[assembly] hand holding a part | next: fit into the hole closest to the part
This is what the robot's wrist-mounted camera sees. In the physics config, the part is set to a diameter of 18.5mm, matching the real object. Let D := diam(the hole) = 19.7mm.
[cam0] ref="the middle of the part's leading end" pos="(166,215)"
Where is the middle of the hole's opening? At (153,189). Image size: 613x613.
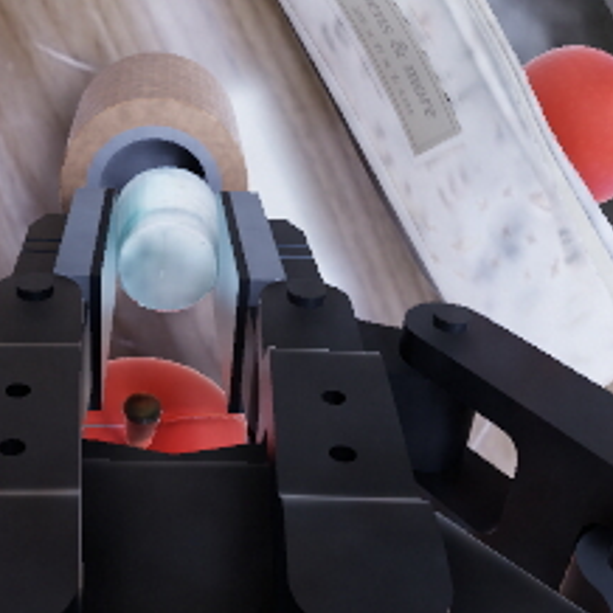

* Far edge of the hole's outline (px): (153,238)
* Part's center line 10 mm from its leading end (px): (167,241)
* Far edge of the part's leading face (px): (166,261)
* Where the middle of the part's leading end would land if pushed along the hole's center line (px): (166,205)
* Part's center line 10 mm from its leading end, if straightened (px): (166,241)
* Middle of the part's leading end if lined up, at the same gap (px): (153,199)
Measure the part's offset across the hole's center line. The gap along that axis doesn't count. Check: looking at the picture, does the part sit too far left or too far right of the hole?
Too far right
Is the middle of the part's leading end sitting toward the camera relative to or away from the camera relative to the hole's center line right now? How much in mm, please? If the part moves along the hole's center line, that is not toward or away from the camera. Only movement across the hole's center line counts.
3.0 mm away
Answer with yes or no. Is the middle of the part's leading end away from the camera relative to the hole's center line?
Yes
